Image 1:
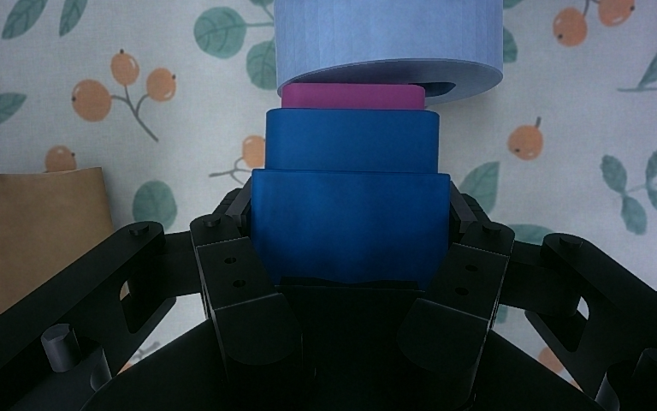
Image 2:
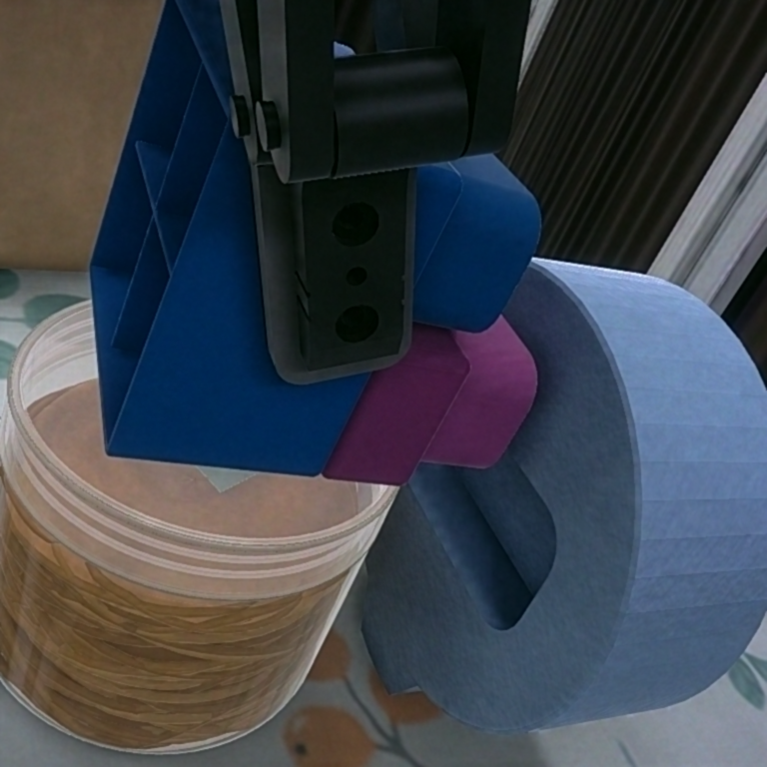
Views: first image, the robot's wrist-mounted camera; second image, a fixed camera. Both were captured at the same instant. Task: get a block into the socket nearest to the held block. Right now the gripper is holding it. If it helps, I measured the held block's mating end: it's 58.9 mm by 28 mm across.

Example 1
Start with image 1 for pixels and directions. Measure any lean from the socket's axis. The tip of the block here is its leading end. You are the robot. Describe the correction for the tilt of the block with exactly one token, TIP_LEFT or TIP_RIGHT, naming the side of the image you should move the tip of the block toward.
TIP_LEFT
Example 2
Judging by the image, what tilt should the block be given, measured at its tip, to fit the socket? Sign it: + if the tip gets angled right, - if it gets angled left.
-3°
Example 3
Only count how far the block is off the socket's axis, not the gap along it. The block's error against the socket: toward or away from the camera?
Toward
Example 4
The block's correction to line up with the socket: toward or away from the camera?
Away
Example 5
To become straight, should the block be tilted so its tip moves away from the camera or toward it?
It should be tilted so its tip moves toward the camera.
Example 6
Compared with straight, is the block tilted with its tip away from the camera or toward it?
It's tilted with its tip away from the camera.
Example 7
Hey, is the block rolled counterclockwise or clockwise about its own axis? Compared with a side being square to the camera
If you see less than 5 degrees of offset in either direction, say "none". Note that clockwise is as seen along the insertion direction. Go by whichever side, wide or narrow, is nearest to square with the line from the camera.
none
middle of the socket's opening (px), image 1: [385, 92]
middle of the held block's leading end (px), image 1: [352, 92]
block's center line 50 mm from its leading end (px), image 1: [348, 210]
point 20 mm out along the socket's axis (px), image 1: [386, 133]
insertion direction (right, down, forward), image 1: [-0.03, -1.00, -0.07]
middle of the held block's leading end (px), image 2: [460, 348]
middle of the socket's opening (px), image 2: [465, 486]
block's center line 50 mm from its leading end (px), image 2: [248, 305]
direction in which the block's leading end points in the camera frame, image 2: [0.86, 0.15, 0.49]
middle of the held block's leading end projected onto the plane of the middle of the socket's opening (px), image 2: [479, 349]
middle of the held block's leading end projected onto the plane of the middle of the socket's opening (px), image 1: [352, 80]
